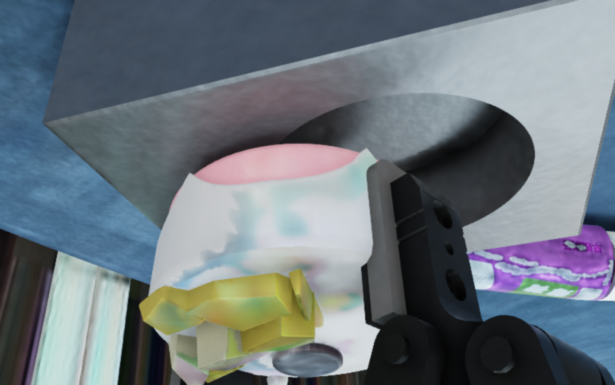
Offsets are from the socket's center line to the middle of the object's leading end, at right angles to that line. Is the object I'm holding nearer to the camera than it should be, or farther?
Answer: It's farther than it should be.

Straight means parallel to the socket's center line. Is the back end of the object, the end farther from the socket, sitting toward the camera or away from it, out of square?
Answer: Toward the camera

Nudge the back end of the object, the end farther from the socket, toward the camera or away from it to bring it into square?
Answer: Away from it

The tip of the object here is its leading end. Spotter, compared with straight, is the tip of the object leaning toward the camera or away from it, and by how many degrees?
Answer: Away from the camera, 5°

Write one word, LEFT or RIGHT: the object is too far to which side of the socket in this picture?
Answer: LEFT
